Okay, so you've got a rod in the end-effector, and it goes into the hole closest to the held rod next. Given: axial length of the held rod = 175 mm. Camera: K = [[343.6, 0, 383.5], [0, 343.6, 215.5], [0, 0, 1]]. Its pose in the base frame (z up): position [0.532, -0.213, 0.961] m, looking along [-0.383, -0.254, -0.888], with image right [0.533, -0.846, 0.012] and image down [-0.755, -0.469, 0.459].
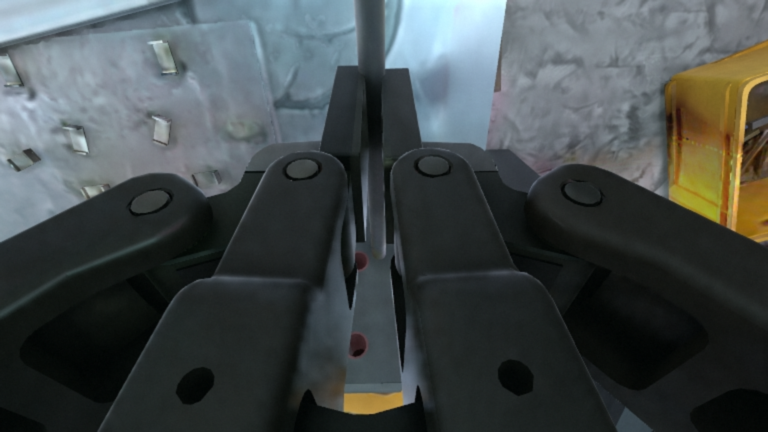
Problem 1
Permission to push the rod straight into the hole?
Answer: No. Shift the rod 9.6 mm left and 2.0 mm toward the camera. Then guide it straight in.
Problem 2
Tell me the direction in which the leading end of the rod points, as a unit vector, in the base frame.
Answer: [-0.73, -0.48, -0.48]
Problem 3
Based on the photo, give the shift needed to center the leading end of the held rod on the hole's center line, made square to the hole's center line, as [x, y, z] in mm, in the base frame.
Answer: [-6.3, 7.0, 2.6]
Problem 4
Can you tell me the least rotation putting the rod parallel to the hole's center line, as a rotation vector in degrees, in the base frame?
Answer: [0, -1, 0]
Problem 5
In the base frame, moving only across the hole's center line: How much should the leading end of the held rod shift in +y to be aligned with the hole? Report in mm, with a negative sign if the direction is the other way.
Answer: 7.0
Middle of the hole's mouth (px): (357, 261)
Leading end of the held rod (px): (378, 254)
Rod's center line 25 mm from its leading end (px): (377, 223)
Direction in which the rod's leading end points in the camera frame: [0.01, 0.56, 0.83]
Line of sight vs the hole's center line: 26°
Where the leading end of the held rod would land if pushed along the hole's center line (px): (379, 254)
